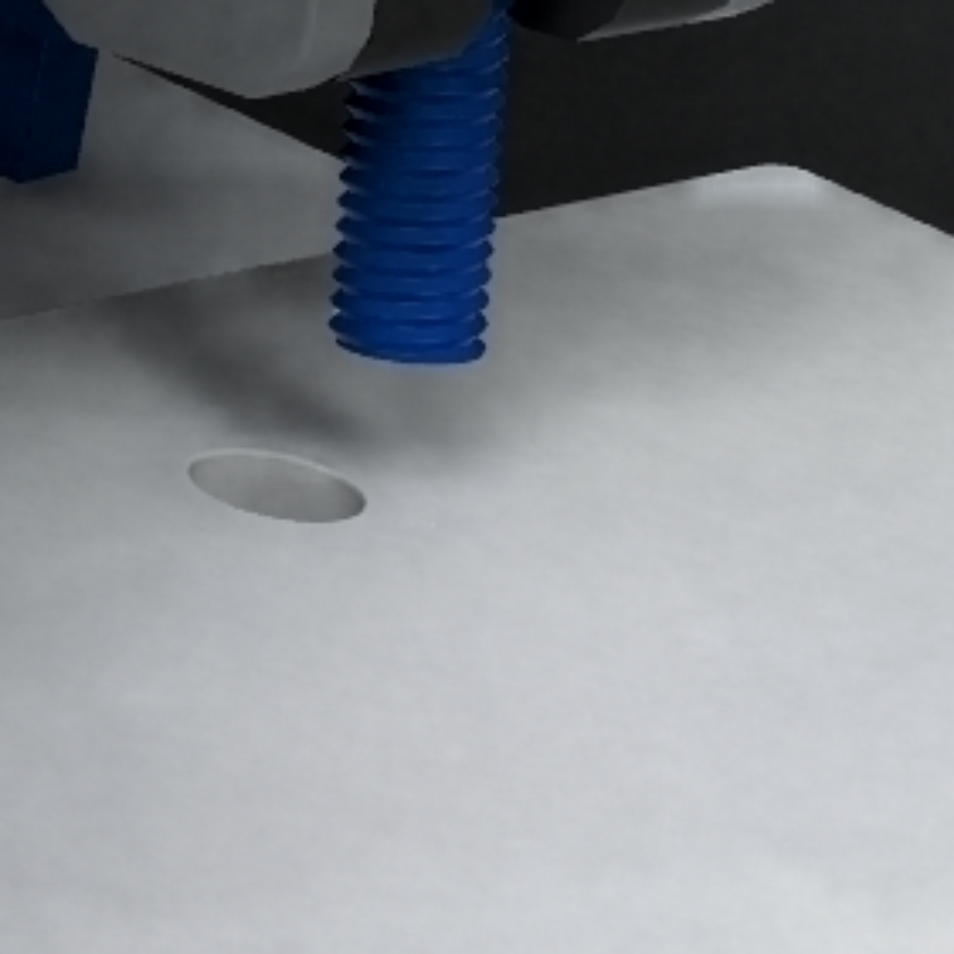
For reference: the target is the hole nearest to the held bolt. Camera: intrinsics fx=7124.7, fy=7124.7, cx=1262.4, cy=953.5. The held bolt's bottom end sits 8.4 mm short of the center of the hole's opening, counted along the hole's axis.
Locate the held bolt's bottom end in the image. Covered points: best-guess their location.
(406, 344)
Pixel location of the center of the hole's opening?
(277, 484)
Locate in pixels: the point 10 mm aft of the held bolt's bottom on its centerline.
(420, 153)
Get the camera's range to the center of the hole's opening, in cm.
37.1 cm
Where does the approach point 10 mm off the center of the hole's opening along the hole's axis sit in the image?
(313, 303)
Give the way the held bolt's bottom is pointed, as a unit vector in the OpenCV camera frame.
[-0.11, 0.94, 0.31]
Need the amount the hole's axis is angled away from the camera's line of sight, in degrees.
69°
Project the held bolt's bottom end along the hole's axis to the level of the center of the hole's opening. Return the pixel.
(375, 494)
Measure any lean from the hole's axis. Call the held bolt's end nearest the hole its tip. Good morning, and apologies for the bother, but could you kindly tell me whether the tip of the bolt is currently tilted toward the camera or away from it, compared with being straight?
Toward
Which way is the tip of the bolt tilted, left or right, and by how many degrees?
Right, 7 degrees
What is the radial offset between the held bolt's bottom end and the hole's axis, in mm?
5.2 mm
